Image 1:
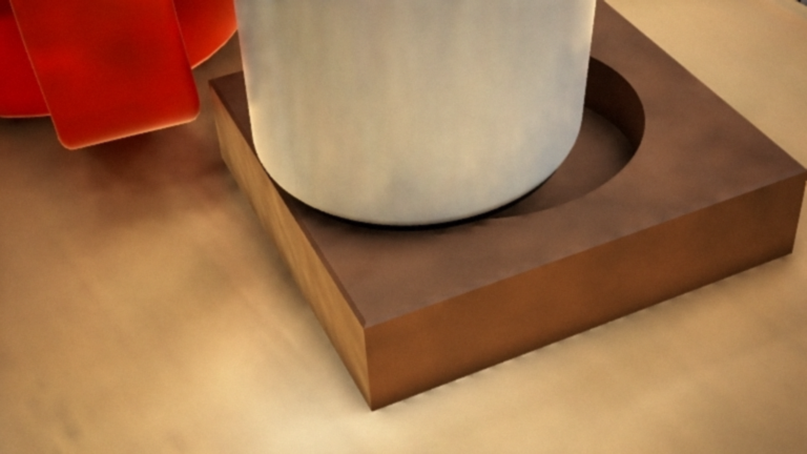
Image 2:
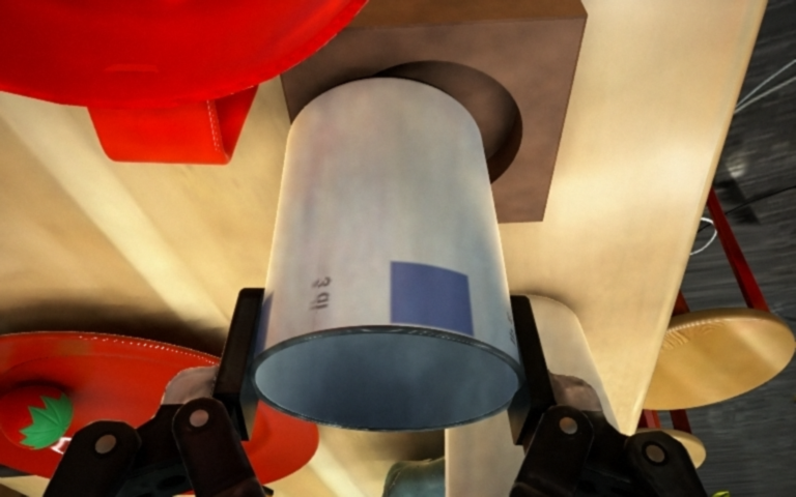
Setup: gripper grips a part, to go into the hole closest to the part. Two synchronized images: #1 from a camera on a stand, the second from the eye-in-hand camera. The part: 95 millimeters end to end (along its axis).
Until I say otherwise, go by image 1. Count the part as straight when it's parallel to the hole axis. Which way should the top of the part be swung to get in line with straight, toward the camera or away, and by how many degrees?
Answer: Away from the camera, 4°

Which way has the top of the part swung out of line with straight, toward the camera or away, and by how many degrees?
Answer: Toward the camera, 4°

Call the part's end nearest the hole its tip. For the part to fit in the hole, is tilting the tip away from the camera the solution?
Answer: No

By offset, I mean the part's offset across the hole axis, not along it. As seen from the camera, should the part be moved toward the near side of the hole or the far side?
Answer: far

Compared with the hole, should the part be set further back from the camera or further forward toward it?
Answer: Further back

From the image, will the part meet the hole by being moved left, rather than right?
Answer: No
